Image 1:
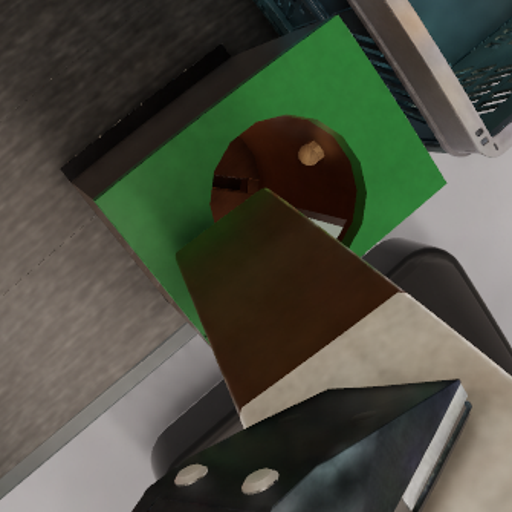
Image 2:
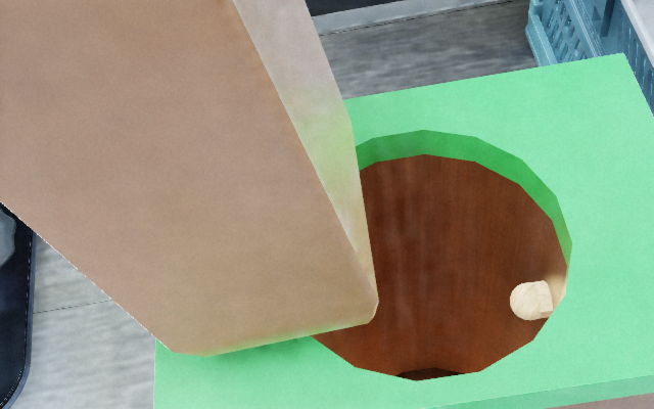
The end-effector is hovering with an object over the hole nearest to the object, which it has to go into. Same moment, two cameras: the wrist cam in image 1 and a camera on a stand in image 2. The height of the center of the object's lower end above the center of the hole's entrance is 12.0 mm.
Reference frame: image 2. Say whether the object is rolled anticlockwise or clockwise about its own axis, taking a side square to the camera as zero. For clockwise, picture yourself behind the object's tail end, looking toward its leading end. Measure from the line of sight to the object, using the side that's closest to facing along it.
clockwise
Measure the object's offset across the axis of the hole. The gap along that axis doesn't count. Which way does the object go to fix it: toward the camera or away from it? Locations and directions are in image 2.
Away from the camera, 4 mm.
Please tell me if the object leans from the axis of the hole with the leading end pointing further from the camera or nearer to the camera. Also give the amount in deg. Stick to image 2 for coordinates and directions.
further, 1°
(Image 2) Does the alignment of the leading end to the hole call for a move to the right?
yes
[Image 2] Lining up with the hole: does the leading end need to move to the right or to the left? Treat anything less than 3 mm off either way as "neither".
right
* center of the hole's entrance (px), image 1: [291, 198]
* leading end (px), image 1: [249, 260]
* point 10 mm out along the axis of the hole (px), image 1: [299, 200]
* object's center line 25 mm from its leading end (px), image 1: [262, 278]
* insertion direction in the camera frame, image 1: [-0.24, -0.23, 0.94]
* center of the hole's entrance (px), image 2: [419, 242]
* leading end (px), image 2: [281, 255]
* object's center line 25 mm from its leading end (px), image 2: [241, 193]
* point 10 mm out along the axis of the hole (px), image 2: [418, 218]
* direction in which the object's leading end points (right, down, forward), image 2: [0.26, 0.52, 0.81]
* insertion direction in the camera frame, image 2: [0.13, 0.57, 0.81]
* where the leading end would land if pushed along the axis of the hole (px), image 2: [291, 283]
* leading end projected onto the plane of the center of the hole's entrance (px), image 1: [240, 256]
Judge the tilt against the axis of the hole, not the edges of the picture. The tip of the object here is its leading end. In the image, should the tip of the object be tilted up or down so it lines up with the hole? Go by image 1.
down
